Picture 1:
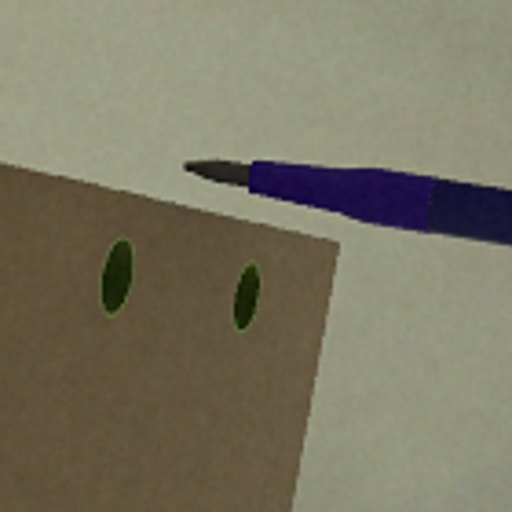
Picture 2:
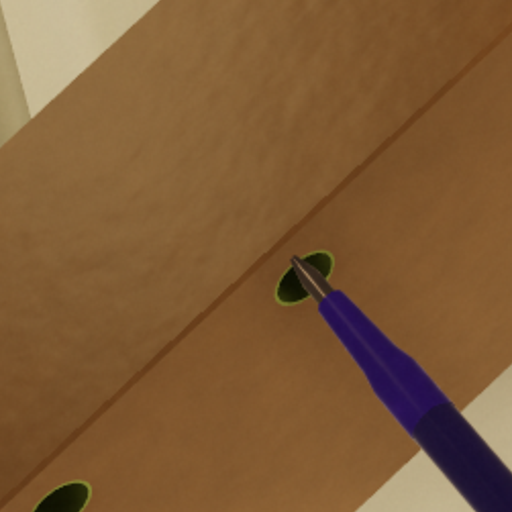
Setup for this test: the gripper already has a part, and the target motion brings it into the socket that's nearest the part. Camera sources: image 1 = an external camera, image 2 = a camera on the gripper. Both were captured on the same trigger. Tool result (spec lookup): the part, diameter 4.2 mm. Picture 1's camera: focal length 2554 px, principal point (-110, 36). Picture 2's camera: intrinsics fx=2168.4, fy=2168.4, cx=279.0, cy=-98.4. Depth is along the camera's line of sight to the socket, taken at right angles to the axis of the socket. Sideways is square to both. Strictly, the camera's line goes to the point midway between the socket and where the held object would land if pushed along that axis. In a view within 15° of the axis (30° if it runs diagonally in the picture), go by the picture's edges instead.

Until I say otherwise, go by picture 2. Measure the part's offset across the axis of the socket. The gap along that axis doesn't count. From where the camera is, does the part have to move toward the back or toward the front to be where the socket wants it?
back

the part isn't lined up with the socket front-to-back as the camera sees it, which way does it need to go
back, away from the camera
